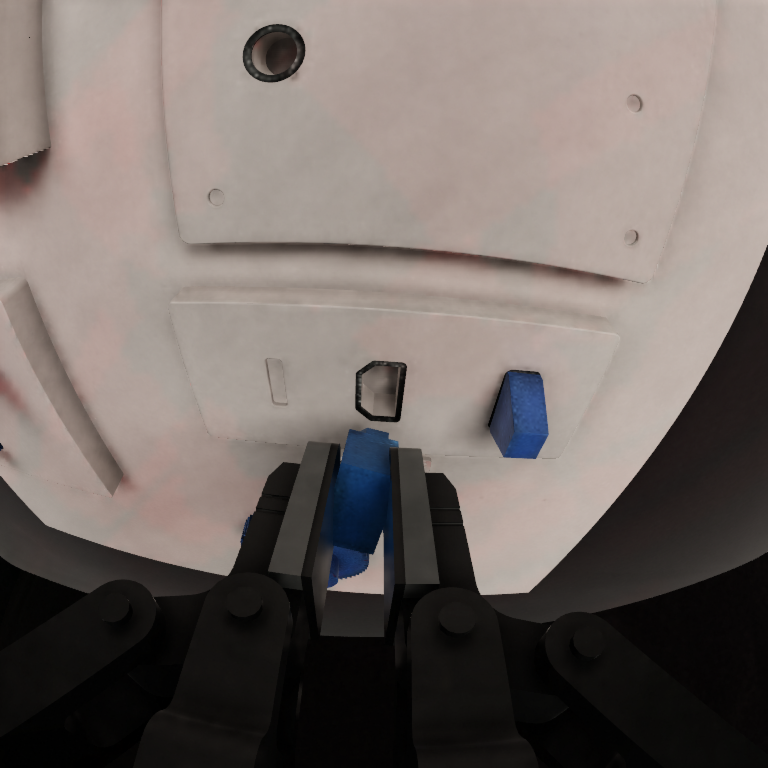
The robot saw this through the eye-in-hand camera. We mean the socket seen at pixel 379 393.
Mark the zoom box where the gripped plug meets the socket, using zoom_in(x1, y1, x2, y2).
zoom_in(230, 320, 510, 600)
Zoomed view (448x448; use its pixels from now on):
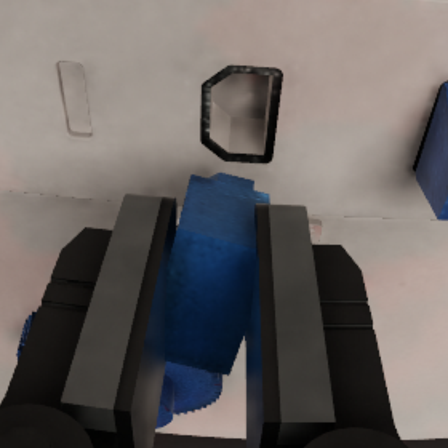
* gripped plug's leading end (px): x=216, y=218
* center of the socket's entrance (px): x=239, y=117
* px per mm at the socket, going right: 6.0
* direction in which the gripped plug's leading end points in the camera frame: [0.00, -0.28, 0.96]
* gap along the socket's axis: 11.4 mm
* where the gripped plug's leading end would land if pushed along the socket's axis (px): x=220, y=169
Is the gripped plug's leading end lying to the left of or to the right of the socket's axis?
left
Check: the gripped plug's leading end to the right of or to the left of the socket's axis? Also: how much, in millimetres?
left, 2.4 mm
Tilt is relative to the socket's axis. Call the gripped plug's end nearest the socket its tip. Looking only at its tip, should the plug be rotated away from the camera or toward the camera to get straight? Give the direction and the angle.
Toward the camera, 25°
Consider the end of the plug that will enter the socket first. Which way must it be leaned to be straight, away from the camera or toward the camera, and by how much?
Toward the camera, 25°
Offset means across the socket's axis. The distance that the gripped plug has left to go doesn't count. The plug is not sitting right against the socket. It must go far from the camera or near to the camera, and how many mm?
Near to the camera, by 13.0 mm.
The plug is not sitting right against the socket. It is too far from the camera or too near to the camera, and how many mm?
Too far from the camera, by 13.0 mm.
